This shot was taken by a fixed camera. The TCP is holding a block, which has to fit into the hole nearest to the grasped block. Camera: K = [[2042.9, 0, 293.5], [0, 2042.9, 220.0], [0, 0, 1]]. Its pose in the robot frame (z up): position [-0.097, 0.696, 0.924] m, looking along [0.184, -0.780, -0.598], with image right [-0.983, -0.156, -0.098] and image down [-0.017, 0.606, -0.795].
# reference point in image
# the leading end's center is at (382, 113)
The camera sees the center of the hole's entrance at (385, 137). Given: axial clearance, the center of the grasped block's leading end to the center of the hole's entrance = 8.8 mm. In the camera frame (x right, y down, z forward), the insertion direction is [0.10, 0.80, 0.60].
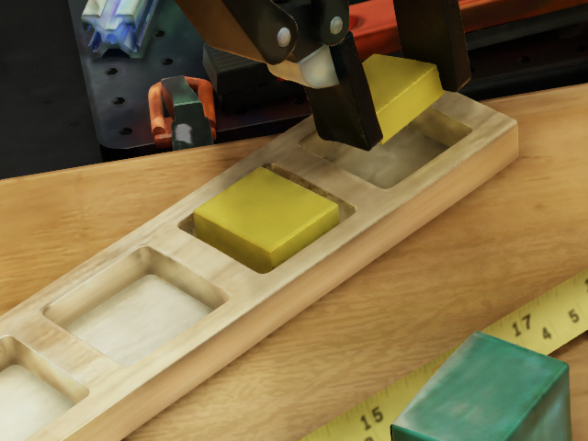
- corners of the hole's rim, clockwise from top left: (294, 144), (384, 86), (476, 129), (386, 190)
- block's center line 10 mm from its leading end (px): (374, 84)
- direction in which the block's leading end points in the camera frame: [0.25, 0.84, 0.48]
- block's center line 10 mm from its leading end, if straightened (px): (379, 85)
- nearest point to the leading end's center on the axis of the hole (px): (383, 113)
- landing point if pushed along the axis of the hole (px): (384, 137)
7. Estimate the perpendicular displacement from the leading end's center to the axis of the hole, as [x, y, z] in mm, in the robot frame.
[-0.3, -0.2, 0.0]
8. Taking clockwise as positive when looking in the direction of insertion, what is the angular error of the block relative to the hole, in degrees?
-6.1°
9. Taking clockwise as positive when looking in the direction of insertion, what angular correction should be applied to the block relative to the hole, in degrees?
6.1°
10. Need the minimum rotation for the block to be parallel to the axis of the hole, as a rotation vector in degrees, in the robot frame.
[-6, -10, 0]
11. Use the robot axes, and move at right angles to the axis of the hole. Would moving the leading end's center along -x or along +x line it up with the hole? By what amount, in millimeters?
0.3 mm -x
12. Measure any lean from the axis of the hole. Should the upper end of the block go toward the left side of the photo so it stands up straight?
No
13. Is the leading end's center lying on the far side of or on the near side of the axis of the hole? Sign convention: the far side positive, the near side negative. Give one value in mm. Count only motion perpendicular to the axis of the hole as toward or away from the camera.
-0.1
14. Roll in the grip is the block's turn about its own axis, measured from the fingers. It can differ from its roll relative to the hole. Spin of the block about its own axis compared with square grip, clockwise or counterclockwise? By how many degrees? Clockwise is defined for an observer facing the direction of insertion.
6.8° counterclockwise
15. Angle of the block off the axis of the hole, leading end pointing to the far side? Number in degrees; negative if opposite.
-7.3
